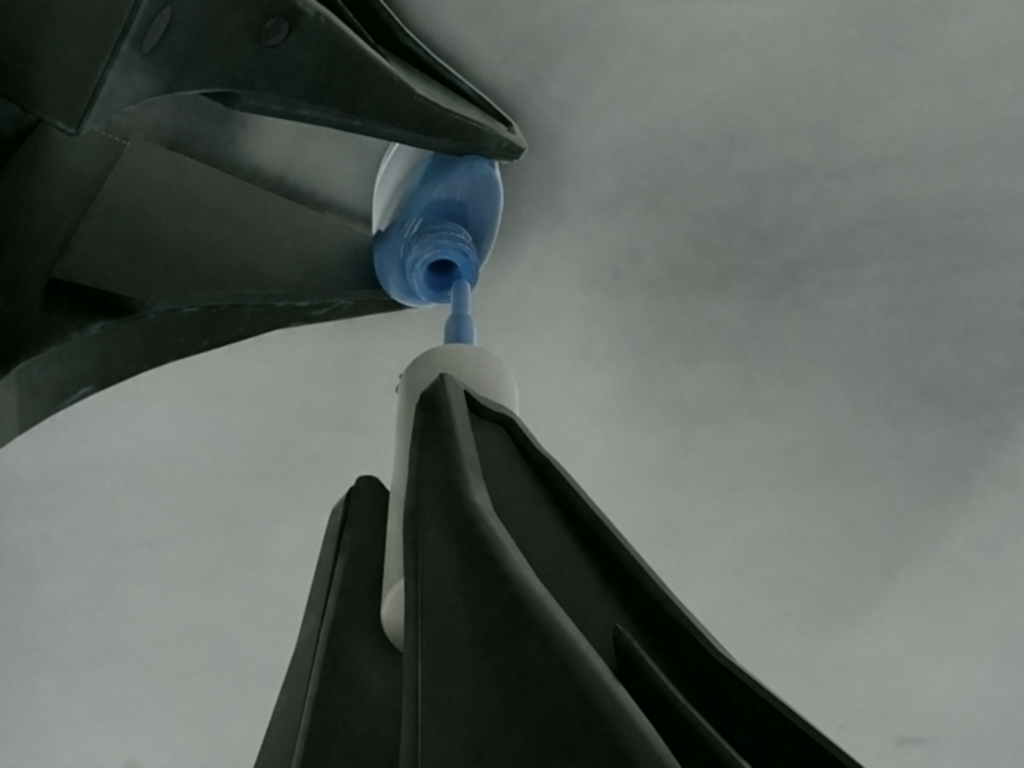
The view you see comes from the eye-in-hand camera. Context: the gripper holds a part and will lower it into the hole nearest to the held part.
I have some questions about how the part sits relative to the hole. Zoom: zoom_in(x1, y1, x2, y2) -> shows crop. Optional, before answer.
zoom_in(390, 210, 550, 370)
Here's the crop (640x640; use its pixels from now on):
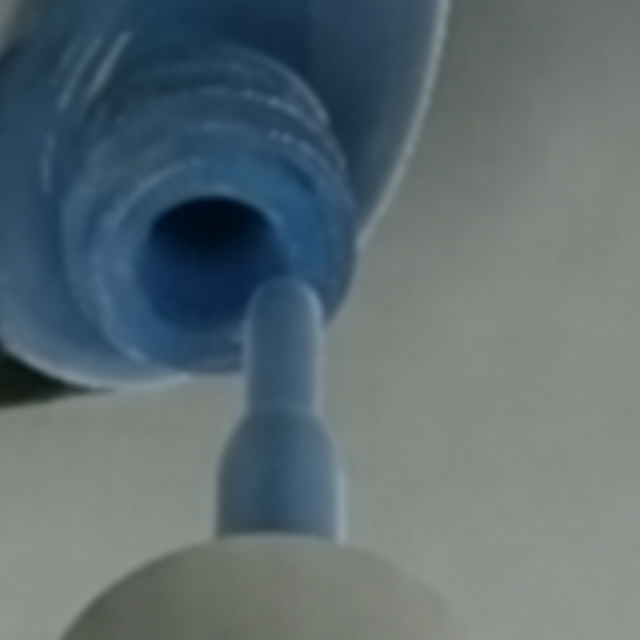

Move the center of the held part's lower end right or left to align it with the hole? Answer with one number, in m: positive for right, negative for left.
-0.0029

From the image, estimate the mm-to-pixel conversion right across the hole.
23.4

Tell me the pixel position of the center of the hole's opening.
[212, 266]

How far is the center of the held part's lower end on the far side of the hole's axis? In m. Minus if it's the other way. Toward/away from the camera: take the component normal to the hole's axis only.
-0.0013

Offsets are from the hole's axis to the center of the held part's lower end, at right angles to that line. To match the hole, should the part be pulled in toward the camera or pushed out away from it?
Pushed out

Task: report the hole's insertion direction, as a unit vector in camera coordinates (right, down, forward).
[-0.09, -0.52, 0.85]

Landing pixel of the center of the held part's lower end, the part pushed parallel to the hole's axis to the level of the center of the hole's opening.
[277, 231]

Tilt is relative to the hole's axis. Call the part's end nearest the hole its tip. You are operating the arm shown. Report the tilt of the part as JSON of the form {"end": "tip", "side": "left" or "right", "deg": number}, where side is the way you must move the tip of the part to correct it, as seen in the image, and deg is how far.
{"end": "tip", "side": "left", "deg": 4}

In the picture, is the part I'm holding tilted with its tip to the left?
No

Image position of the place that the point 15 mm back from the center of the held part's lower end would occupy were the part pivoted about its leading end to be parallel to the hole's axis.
[305, 463]

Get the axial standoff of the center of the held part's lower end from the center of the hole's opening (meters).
0.0059

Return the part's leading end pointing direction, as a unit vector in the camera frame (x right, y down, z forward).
[-0.03, -0.53, 0.85]

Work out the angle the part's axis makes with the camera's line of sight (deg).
27

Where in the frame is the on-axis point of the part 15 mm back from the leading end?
[279, 467]

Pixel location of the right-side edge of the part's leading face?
[318, 289]

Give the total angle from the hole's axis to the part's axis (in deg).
4
